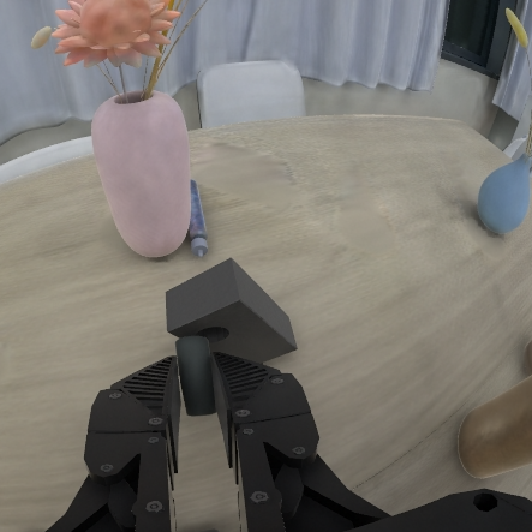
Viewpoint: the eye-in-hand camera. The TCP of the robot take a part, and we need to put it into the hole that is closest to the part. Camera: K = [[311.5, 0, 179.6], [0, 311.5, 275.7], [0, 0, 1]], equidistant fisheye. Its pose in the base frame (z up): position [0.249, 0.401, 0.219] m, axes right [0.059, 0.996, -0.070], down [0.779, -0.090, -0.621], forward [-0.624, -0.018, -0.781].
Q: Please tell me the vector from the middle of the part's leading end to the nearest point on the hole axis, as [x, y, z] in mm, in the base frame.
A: [0.0, 11.9, -2.9]
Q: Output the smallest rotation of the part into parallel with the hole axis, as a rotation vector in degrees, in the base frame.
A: [0, -11, 0]
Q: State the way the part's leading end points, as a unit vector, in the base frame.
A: [-0.98, 0.00, 0.20]
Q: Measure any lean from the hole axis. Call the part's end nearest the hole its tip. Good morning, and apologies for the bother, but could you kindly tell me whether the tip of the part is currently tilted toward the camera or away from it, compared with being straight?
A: Toward
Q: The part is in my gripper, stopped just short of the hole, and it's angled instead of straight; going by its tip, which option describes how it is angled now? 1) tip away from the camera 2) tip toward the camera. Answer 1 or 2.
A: 2
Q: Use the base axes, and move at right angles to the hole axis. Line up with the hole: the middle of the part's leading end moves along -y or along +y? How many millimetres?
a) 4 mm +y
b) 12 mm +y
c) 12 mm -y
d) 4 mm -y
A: b
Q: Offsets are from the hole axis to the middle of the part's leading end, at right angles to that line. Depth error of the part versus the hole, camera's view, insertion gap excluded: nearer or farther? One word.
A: nearer
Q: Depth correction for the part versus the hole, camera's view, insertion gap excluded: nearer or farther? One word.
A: farther
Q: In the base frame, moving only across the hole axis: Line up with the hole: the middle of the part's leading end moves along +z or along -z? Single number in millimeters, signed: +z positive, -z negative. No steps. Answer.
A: -3
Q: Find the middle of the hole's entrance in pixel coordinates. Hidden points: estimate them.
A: x=212, y=335
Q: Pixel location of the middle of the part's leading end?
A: x=191, y=340
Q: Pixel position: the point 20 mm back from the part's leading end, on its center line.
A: x=194, y=375
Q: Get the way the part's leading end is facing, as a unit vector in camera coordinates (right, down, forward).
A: [-0.07, -0.88, 0.46]
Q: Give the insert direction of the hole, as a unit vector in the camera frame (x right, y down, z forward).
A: [-0.06, -0.78, 0.62]
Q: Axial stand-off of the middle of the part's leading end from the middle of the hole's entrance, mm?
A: 3 mm
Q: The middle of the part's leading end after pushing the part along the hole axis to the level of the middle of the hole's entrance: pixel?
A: x=190, y=334
